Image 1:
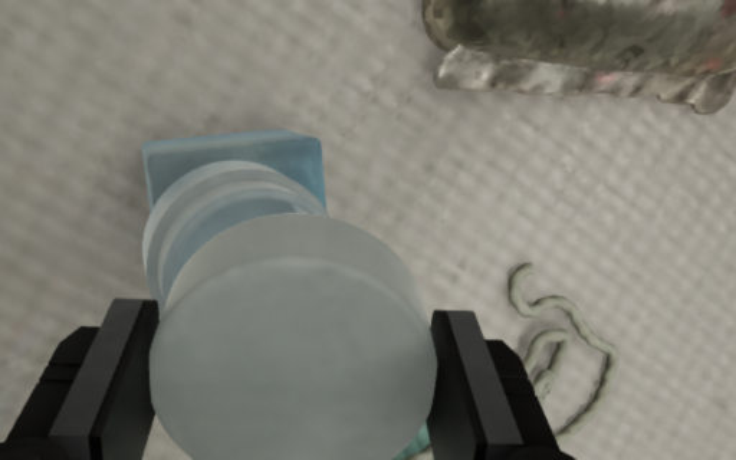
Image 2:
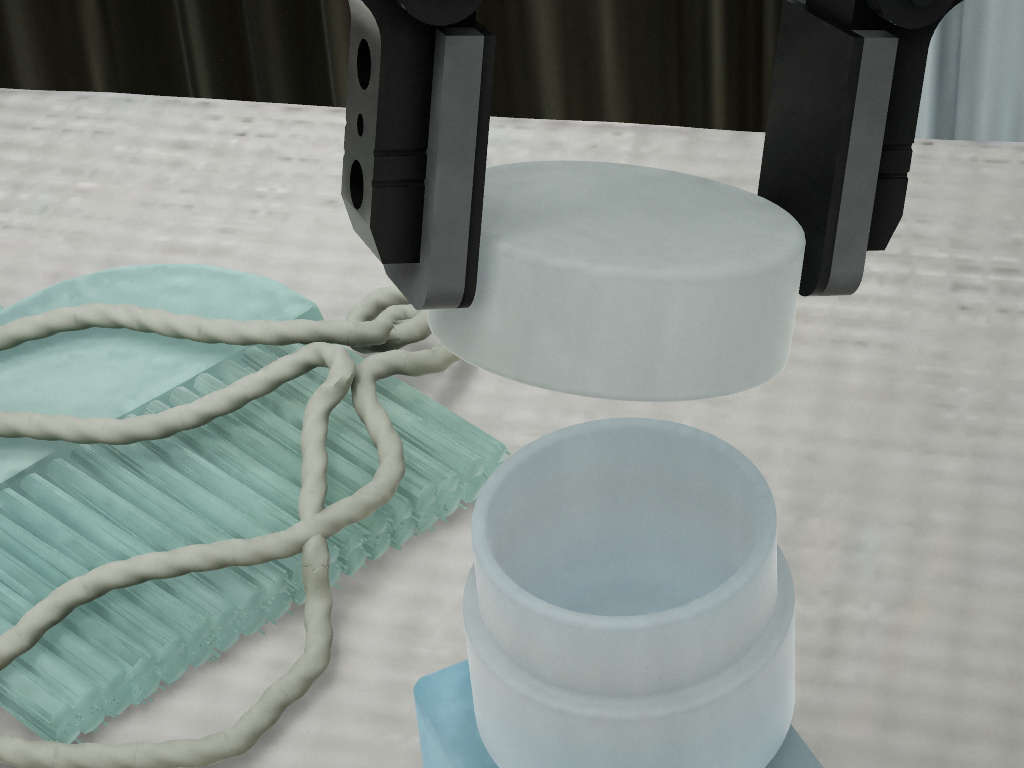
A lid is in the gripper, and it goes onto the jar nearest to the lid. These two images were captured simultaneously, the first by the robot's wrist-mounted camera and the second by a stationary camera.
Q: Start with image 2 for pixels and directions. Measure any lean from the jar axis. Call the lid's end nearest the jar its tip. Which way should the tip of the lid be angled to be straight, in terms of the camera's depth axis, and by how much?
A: Away from the camera, 19°
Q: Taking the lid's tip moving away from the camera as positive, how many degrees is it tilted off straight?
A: -19°
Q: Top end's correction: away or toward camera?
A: toward
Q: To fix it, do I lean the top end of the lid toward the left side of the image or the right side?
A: Left side
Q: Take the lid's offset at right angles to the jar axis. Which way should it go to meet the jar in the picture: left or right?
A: Right
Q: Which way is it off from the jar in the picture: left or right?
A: Left
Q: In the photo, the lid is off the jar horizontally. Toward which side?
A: The left side
